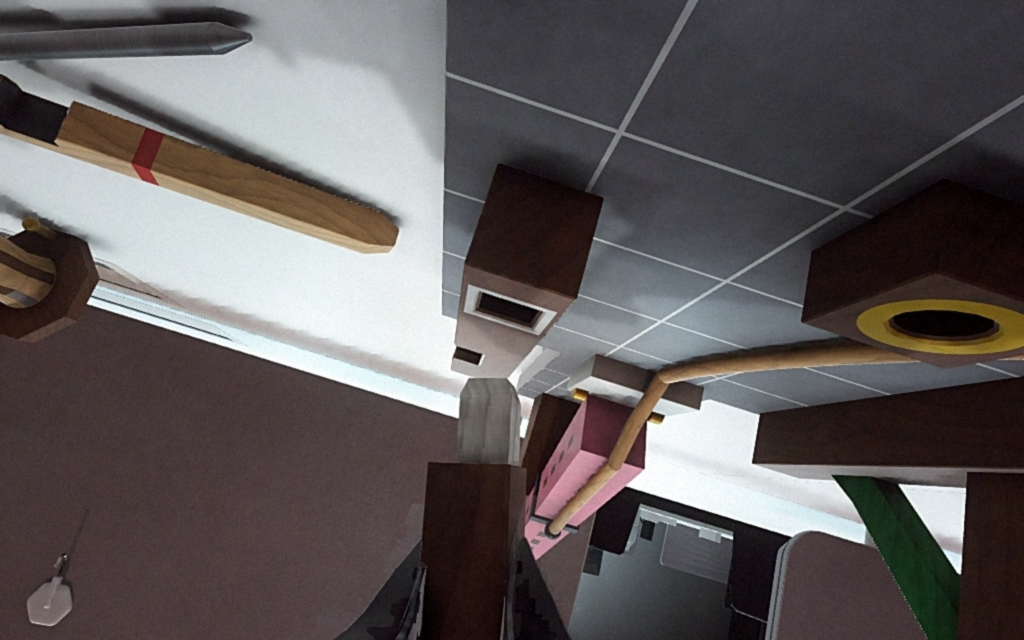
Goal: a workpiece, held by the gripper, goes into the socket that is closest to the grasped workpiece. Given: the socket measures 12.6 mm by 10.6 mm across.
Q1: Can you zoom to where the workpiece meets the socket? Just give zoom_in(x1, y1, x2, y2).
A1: zoom_in(270, 220, 670, 620)
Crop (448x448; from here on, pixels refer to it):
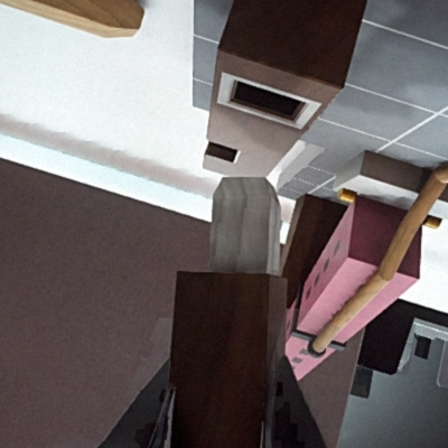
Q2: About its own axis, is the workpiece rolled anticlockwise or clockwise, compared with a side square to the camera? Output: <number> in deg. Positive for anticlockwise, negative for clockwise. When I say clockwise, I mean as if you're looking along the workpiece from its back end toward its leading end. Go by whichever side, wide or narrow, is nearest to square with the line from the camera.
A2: 12
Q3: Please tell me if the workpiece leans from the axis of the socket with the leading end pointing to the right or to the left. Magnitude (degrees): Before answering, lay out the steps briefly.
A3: Leading end at (249, 182)
30 mm back along its center line: (240, 362)
If it were straight, that would be at (197, 354)
The difference has a component of 43.7 px to the right
At about 6.06 px/mm, that's 43.7 / 6.06 = 7.2 mm
Its back end leans asin(7.2 / 30) = 14° that way, so its leading end points to the left
Answer: left, 14 degrees
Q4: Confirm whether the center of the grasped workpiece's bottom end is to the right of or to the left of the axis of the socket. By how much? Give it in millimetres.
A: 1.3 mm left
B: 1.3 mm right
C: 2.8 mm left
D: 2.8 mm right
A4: B
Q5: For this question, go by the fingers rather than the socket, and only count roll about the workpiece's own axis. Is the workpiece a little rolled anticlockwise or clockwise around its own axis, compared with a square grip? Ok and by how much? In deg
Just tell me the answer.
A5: anticlockwise, 8 degrees
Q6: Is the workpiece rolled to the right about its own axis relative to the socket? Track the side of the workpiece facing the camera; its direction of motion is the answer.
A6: no
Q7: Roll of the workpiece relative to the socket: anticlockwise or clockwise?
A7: anticlockwise
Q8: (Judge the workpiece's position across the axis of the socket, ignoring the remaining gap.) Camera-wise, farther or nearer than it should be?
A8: Farther
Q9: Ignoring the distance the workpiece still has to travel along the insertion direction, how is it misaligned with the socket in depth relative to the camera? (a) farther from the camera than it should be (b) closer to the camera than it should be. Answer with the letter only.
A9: a
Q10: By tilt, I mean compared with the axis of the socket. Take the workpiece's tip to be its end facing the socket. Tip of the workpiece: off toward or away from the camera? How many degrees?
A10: Away, 2°
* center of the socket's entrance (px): (265, 103)
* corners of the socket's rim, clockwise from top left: (234, 80), (305, 103), (291, 122), (229, 102)
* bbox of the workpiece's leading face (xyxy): [218, 176, 277, 187]
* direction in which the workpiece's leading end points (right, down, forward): [0.04, -0.96, 0.28]
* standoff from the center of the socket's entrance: 11.2 mm
